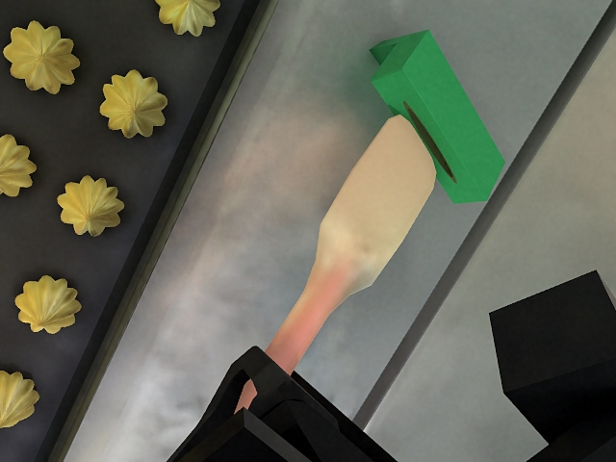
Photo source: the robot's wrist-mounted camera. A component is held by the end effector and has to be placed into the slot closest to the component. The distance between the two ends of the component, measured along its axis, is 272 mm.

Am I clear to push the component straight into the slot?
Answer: No. Shift the component 5.8 mm to the right and 1.0 mm toward the viewer. Then push it straight in.
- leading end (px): (421, 140)
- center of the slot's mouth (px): (431, 144)
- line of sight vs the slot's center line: 48 degrees
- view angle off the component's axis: 47 degrees
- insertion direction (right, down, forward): [0.50, -0.75, 0.43]
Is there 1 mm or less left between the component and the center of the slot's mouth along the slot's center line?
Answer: yes
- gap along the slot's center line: 0.5 mm
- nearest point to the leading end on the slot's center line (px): (431, 145)
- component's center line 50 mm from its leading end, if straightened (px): (381, 207)
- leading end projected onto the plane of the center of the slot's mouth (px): (421, 140)
